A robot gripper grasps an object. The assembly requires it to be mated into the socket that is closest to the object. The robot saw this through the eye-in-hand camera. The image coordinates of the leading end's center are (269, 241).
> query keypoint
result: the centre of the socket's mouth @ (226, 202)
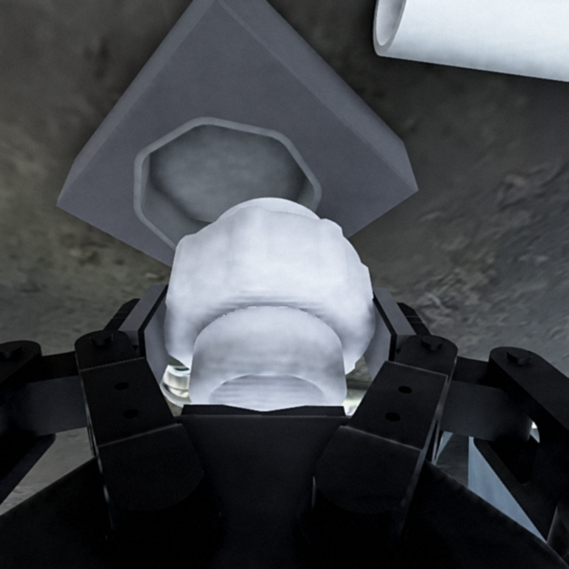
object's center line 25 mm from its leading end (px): (269, 293)
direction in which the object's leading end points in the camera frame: [-0.01, -0.74, 0.67]
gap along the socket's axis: 2.29 cm
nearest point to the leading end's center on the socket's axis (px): (223, 244)
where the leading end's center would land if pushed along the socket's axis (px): (269, 199)
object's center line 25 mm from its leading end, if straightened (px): (269, 295)
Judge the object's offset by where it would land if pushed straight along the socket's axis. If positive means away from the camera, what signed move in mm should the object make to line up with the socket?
+2.8 mm
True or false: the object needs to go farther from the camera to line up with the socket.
True
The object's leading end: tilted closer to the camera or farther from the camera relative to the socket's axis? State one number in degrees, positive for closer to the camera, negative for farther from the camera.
-3
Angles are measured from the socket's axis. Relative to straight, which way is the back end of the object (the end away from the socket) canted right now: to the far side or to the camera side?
Camera side
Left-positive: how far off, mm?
-16.6 mm
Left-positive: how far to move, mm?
16.6 mm
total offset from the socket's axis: 1.68 cm
